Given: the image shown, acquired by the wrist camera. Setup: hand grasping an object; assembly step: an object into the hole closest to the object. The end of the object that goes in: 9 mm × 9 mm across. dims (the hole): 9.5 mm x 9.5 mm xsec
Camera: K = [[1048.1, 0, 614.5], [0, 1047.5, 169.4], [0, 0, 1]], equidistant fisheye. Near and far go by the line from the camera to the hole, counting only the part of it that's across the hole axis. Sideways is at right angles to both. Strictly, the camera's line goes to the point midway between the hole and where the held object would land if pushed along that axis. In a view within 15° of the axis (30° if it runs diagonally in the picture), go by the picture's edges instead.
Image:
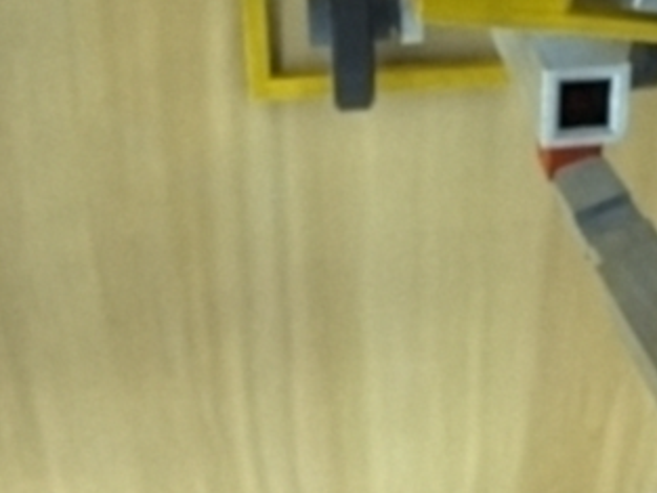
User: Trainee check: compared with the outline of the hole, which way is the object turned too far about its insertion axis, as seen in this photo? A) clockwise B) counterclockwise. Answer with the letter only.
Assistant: B
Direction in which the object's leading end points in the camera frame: [-0.32, -0.45, 0.83]

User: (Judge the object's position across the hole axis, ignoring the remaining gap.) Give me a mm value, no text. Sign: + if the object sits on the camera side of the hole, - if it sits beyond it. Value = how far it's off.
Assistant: -2.0

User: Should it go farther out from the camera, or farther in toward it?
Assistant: Farther in toward the camera, 2.0 mm.
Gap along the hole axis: 0.0156 m

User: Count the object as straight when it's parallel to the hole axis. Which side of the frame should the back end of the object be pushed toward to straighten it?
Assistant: Left

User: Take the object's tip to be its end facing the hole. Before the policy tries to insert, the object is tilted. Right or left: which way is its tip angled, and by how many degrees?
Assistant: Left, 4 degrees

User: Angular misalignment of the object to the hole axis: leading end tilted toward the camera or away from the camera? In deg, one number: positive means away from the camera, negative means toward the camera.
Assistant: 1
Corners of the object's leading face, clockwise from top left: [551, 169], [593, 152], [604, 189], [563, 206]
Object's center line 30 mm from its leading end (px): [644, 280]
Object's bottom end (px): [578, 179]
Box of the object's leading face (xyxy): [551, 152, 604, 206]
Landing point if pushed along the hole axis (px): [556, 134]
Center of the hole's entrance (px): [586, 106]
